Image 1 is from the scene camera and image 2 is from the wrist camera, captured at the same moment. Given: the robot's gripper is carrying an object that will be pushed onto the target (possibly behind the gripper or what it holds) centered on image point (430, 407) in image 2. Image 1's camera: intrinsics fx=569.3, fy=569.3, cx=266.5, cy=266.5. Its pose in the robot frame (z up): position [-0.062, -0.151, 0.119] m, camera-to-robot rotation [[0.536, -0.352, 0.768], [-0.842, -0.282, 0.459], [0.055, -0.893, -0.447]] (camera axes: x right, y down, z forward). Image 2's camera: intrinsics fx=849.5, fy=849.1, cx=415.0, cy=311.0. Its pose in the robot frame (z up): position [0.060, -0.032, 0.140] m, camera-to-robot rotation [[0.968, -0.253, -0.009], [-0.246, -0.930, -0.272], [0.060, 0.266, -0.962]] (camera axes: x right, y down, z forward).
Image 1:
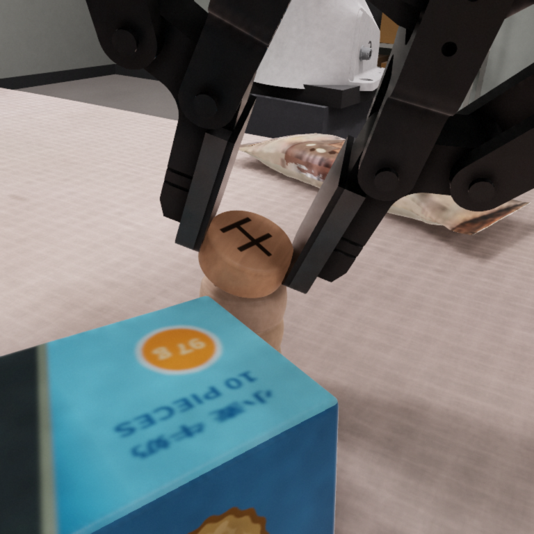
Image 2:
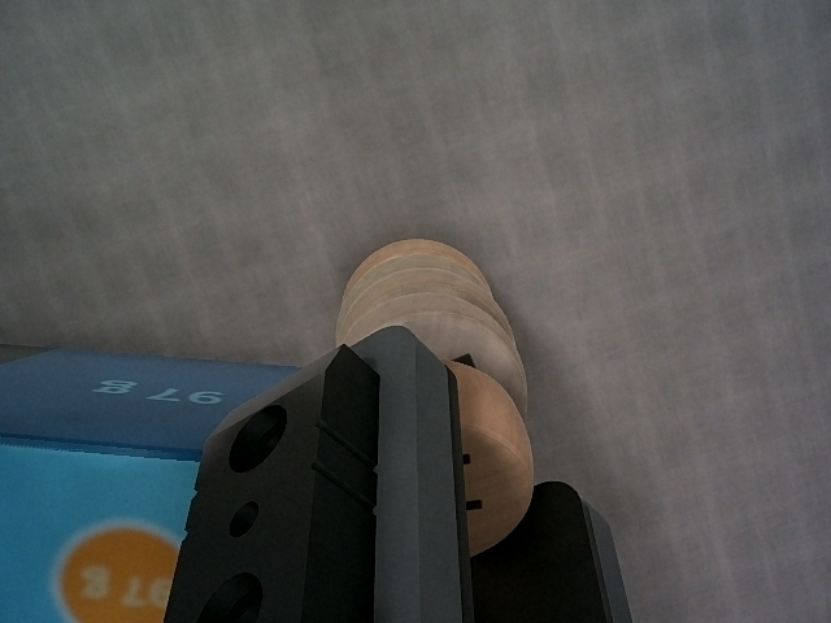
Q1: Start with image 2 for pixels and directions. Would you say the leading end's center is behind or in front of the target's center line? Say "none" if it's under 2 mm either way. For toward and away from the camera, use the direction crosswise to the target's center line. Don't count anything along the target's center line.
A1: none
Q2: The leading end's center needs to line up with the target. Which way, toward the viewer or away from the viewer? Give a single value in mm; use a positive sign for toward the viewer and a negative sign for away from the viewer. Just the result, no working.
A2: 0.3
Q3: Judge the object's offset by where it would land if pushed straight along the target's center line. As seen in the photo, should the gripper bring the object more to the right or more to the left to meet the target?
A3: It should bring it more to the right.
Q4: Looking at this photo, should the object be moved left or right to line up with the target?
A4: It should be moved right.
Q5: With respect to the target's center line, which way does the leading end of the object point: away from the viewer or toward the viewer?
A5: Toward
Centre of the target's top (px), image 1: (243, 281)
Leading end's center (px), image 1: (240, 266)
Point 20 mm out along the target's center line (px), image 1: (246, 215)
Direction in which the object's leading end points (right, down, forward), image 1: [-0.33, 0.69, 0.65]
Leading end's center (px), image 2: (414, 432)
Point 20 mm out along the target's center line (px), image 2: (445, 482)
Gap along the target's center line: 5.7 mm
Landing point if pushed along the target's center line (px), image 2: (412, 413)
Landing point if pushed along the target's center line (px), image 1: (239, 284)
